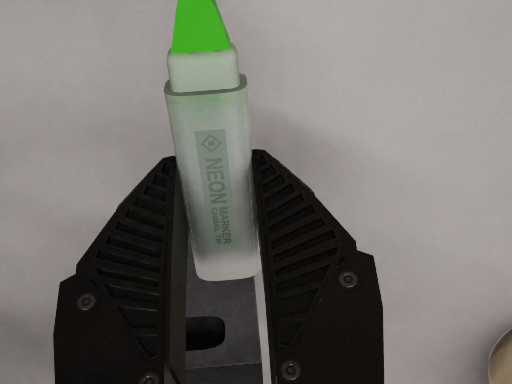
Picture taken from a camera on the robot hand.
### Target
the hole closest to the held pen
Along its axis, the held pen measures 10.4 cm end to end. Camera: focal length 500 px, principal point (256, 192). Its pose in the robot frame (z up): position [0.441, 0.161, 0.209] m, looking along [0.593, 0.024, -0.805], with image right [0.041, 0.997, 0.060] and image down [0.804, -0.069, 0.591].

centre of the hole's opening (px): (193, 333)
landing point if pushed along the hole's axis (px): (233, 319)

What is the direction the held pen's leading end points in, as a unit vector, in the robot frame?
[1.00, 0.01, 0.00]
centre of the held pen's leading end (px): (228, 268)

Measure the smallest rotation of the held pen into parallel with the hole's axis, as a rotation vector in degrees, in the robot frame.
[0, 0, -1]

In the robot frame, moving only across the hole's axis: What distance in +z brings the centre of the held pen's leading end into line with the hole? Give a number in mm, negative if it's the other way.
5
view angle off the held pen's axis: 45.1°

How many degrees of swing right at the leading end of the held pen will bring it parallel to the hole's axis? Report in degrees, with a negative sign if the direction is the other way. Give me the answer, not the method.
-0.8

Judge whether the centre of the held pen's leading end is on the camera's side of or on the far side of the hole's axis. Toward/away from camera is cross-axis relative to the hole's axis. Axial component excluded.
far side
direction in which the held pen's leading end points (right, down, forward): [0.06, 0.80, 0.60]
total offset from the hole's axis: 17 mm
